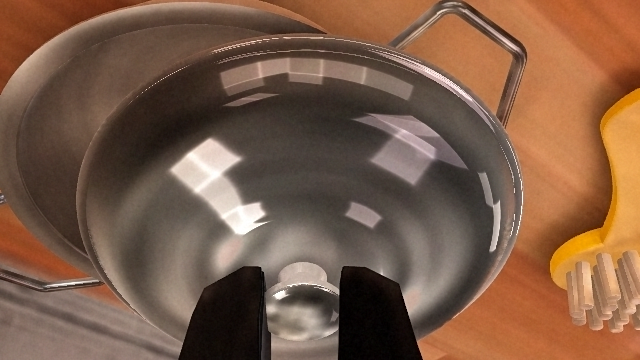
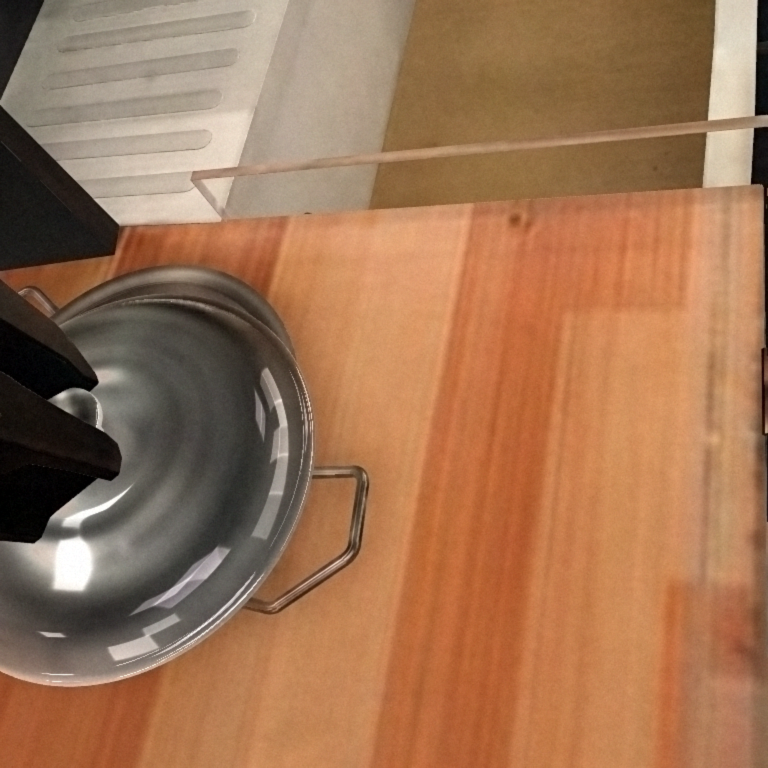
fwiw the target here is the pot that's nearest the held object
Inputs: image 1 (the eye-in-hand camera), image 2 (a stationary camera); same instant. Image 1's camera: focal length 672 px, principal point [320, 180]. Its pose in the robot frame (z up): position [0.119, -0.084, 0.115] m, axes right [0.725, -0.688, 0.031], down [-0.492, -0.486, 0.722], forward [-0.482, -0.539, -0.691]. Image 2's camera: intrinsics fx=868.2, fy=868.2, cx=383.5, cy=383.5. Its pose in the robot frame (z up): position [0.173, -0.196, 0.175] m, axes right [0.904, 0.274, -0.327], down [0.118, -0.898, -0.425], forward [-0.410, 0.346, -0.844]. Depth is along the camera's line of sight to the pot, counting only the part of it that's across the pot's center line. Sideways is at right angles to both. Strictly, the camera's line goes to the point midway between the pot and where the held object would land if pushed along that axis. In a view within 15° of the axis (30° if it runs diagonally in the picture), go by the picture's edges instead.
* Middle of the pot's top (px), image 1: [216, 190]
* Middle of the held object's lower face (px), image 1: [302, 230]
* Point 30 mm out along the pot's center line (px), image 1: [204, 304]
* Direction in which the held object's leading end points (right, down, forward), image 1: [-0.04, -0.64, 0.77]
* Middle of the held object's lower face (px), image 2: [116, 468]
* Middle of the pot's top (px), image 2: [120, 429]
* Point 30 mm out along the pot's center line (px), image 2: [39, 376]
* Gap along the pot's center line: 13 mm
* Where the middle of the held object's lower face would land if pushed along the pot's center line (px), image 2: [148, 487]
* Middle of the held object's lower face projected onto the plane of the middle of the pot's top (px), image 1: [302, 186]
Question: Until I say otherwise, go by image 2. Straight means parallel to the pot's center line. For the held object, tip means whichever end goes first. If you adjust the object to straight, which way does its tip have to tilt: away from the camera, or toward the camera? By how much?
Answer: Toward the camera, 3.2 degrees
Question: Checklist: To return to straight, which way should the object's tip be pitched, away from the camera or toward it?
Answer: The tip should be pitched 3.2° toward the camera.
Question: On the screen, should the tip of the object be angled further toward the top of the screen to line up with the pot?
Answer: Yes
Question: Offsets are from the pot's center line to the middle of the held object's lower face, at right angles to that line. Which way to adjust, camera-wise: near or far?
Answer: Far.
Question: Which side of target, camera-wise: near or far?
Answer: Near.
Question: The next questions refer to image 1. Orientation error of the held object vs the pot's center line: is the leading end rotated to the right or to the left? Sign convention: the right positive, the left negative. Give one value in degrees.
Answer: +0.3
